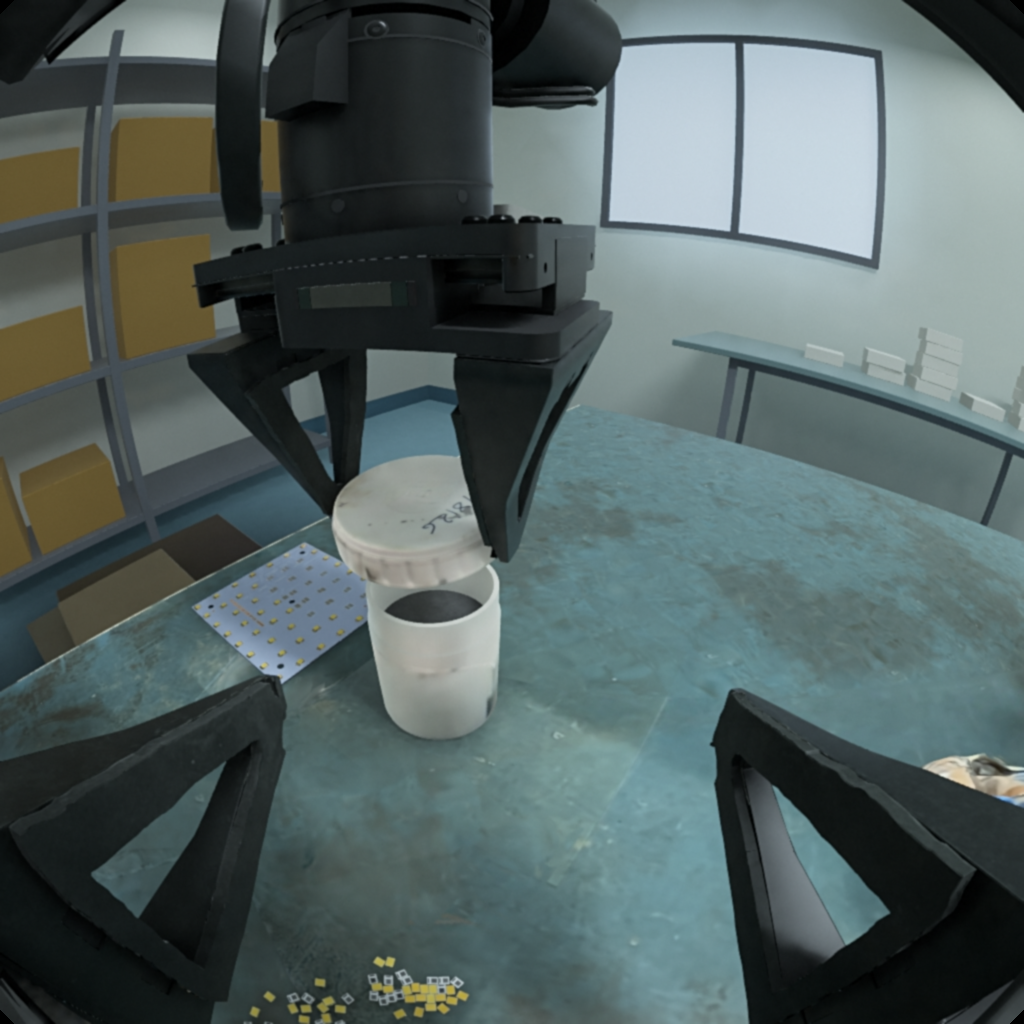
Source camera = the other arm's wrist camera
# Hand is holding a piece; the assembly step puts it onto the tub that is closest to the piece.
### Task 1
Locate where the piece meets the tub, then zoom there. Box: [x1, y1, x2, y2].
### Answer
[300, 390, 610, 700]
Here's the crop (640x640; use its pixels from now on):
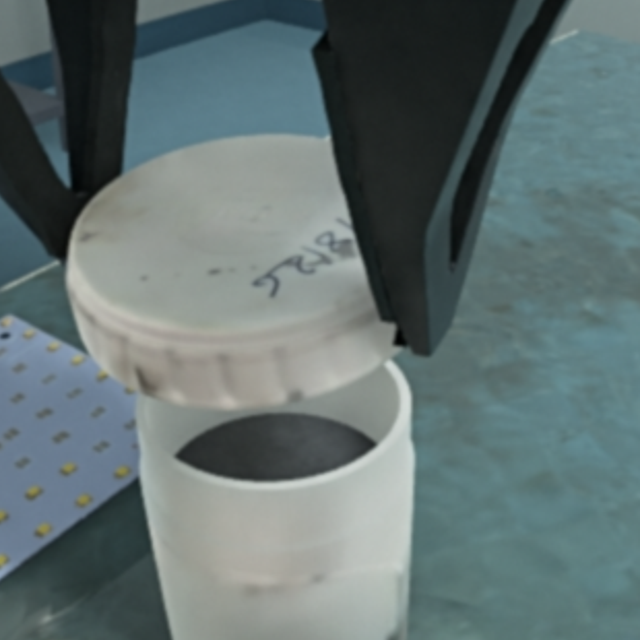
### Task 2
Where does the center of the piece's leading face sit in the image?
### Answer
[254, 291]
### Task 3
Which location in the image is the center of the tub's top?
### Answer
[272, 398]
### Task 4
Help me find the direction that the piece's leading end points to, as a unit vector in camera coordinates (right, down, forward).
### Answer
[0.01, 0.83, 0.56]
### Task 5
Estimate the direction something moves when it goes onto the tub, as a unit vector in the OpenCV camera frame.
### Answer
[-0.04, 0.88, 0.47]
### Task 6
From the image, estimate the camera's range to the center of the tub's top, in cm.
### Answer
19.6 cm
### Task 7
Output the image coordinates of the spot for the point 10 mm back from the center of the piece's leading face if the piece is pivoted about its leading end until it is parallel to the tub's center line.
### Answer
[251, 240]
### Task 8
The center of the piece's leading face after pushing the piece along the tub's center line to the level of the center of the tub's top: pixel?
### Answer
[262, 411]
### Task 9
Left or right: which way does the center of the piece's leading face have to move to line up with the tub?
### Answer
right
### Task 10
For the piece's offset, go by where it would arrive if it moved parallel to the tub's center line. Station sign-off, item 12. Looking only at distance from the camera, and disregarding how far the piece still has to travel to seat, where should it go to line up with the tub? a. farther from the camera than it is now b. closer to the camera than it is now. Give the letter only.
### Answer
a
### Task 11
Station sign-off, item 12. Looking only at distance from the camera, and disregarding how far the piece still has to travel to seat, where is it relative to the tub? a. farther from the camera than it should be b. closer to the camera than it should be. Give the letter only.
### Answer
b
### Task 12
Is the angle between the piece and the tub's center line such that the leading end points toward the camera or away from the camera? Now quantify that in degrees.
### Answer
away, 6°
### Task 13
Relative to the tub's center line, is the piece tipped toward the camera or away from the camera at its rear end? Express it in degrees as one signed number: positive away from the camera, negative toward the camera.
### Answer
-6
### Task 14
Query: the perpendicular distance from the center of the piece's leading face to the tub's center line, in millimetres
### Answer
4.6 mm
